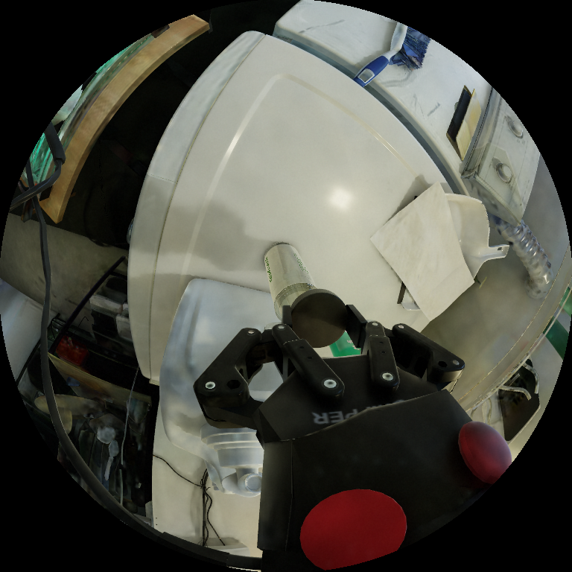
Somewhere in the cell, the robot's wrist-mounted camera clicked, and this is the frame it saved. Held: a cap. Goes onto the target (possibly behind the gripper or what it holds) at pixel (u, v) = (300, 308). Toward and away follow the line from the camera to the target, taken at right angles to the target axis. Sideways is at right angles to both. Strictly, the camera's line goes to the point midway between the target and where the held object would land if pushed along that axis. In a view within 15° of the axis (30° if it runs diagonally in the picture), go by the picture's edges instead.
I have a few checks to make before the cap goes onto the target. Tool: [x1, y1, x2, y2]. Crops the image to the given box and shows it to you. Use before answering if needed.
[250, 230, 390, 370]
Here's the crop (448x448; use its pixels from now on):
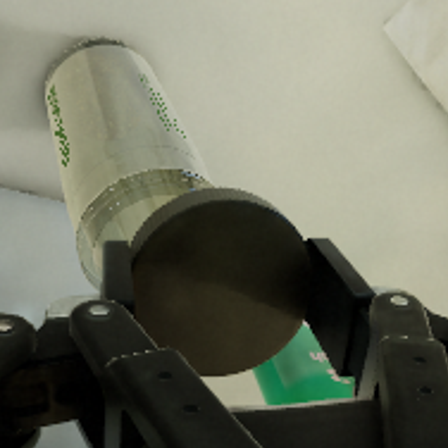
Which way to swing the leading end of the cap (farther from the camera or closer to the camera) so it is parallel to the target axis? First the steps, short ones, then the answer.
If it were straight, the cap would be seen about 48° from end-on
It's seen about 25° from end-on
Its rear end leans 48 - 25 = 23° closer to the camera, so its leading end points farther from the camera
Answer: closer
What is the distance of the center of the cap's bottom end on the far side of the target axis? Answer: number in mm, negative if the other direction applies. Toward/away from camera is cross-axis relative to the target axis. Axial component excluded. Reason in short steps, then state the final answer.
Leading end at [213, 276], target at [159, 251]
Gap along the axis ≈ 12.6 mm
Pushed straight on, it lands at [200, 247]
Its miss has a component of 11.9 px farther from the camera
Scale that way ≈ 2.46 px/mm
Offset = 11.9 / 2.46 = 4.8 mm
Answer: 4.8
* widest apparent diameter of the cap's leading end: 184 px
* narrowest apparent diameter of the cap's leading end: 166 px
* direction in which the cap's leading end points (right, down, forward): [-0.04, -0.22, 0.97]
